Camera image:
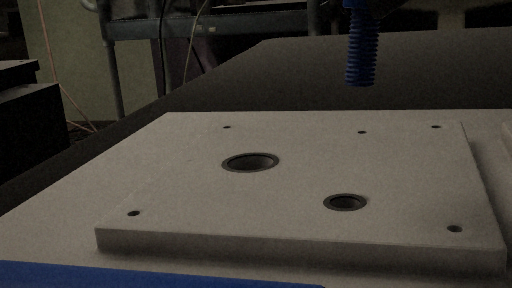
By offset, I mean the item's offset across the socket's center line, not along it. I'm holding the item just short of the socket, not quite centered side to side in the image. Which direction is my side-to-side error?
Rightward.
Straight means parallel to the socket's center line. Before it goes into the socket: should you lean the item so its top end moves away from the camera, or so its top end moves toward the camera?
toward
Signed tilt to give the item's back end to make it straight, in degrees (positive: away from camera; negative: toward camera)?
-4°
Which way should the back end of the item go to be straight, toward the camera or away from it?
Toward the camera, by 4°.
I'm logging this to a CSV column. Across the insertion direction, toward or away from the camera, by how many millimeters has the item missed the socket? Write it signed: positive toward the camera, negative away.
-2.0
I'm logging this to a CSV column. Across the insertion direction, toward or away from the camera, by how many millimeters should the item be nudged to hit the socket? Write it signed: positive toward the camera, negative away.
2.0
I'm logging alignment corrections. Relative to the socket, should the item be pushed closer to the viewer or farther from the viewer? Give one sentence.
It should be pushed closer to the viewer.
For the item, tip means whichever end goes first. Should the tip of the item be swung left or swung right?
It should be swung right.
